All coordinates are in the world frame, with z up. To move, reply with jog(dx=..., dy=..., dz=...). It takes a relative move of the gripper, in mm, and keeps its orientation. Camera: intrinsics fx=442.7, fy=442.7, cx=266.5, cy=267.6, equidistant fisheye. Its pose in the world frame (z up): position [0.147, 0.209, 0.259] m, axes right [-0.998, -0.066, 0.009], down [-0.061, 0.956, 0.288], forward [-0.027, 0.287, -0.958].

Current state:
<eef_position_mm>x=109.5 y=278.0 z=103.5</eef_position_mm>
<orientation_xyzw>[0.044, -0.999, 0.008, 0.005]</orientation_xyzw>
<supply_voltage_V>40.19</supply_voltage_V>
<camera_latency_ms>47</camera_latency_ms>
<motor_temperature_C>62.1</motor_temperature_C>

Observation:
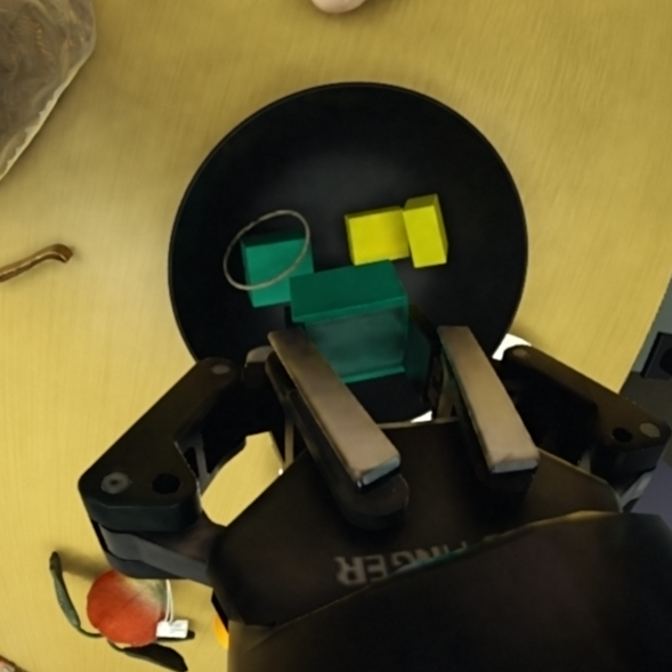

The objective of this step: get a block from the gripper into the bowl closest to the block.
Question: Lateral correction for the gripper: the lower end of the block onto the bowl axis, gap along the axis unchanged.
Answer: jog(dx=-9.6, dy=-6.1, dz=0.0)

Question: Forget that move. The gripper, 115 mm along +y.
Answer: jog(dx=0.0, dy=115.0, dz=0.0)
